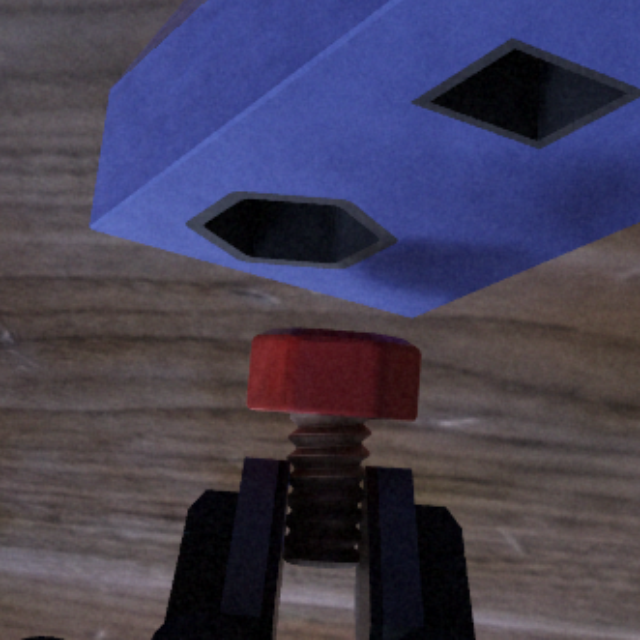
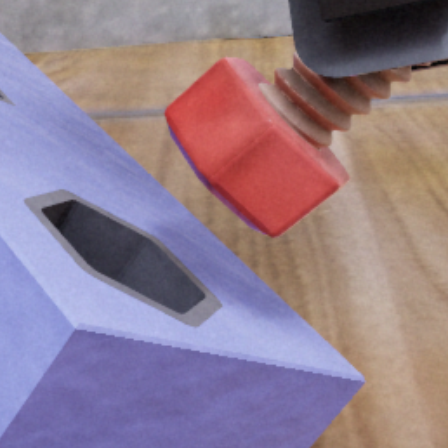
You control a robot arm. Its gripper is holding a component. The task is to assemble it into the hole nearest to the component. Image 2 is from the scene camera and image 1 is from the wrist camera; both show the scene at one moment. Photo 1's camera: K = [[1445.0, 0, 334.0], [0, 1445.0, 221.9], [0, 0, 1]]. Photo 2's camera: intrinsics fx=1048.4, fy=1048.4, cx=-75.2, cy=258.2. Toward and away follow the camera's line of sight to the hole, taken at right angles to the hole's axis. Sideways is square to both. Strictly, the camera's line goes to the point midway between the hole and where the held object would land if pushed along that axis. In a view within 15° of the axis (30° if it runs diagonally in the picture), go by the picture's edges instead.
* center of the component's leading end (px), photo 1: [337, 333]
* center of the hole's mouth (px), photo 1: [291, 232]
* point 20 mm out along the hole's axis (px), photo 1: [279, 360]
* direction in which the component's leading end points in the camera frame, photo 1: [0.08, -0.99, 0.14]
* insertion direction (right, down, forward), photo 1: [0.07, -0.92, 0.38]
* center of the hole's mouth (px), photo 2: [124, 253]
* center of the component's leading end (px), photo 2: [219, 177]
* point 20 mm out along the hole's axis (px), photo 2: [209, 130]
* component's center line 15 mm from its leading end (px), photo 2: [308, 102]
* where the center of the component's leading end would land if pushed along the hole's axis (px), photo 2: [161, 259]
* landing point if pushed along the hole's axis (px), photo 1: [344, 245]

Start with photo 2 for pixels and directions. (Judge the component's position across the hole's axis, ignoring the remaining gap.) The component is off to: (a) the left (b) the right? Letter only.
b

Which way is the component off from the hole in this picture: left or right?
right

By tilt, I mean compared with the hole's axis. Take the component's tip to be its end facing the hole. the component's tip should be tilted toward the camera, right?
yes

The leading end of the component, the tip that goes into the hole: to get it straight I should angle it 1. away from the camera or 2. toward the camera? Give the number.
2

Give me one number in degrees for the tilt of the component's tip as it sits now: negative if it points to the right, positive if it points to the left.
+14°

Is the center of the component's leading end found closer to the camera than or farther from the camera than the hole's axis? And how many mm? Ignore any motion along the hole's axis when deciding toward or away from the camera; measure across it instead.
farther, 7.5 mm

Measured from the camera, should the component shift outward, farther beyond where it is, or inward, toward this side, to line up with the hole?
Inward

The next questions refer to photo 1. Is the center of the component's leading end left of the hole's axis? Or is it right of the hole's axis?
right

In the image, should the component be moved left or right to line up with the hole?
Left
